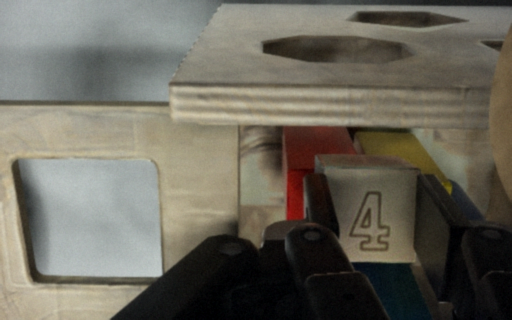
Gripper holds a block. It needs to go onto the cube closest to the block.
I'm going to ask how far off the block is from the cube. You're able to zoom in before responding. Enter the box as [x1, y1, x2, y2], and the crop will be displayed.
[260, 10, 490, 240]
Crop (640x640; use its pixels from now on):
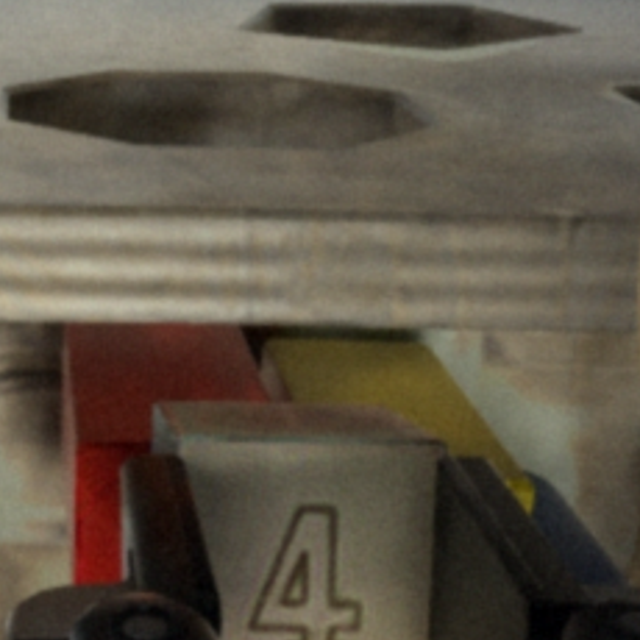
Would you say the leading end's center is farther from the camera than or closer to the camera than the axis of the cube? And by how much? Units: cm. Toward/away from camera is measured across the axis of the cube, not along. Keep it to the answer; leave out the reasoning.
closer, 0.64 cm
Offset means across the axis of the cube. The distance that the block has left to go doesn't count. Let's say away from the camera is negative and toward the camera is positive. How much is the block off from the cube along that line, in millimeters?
+6.4 mm
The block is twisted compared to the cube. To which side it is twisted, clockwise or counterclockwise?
Clockwise
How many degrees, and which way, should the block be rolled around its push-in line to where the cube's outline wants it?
2° counterclockwise.
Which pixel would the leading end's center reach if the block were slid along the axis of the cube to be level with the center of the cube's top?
[251, 477]
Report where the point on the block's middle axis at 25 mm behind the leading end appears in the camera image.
[302, 565]
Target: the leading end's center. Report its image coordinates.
[265, 517]
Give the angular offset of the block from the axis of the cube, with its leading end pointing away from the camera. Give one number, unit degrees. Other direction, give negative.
13
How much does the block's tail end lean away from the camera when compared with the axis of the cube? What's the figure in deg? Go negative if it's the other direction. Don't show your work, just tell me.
-13
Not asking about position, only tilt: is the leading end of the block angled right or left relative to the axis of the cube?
left
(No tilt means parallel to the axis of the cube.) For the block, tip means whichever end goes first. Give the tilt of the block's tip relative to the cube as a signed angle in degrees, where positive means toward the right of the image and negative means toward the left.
-4°
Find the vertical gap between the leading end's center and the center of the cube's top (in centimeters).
1.22 cm
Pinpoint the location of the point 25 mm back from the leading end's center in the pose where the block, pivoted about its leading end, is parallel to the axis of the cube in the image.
[299, 616]
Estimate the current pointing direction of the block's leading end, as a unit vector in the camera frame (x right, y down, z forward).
[0.02, -0.15, 0.99]
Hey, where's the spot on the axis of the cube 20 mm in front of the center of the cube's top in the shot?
[197, 613]
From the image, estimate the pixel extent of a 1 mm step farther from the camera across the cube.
6.6
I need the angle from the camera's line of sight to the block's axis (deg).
15°
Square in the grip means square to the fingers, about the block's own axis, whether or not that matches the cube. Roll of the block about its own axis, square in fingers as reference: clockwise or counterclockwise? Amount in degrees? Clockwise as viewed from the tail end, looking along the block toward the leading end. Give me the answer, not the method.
clockwise, 1°
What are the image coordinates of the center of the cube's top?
[181, 540]
